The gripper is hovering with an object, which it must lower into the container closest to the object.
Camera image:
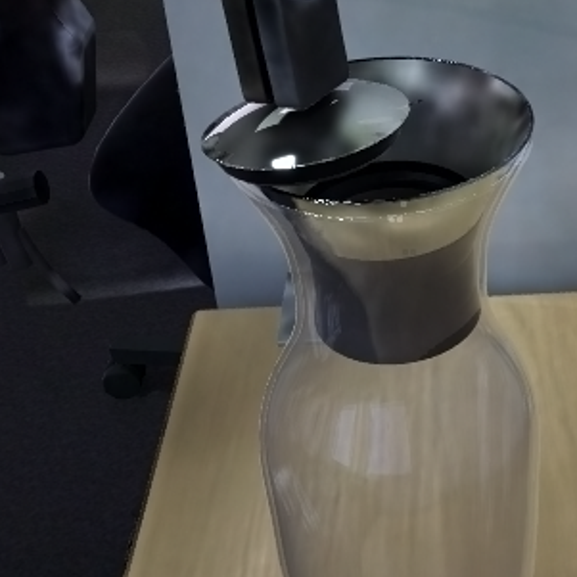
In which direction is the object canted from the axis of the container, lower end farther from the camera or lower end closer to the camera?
closer
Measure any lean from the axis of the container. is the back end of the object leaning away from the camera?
yes
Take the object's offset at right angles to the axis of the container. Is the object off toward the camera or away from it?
toward
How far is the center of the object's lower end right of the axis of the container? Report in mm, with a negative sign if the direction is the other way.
-17.5
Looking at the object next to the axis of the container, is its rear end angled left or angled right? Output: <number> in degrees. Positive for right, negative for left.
-5.7
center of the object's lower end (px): (312, 148)
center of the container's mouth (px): (379, 123)
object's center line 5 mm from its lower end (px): (307, 129)
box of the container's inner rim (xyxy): [229, 59, 524, 200]
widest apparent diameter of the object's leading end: 181 px
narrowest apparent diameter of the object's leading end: 71 px
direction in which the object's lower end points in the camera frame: [0.12, 0.88, 0.46]
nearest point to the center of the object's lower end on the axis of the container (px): (377, 105)
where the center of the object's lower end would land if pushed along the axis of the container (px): (314, 166)
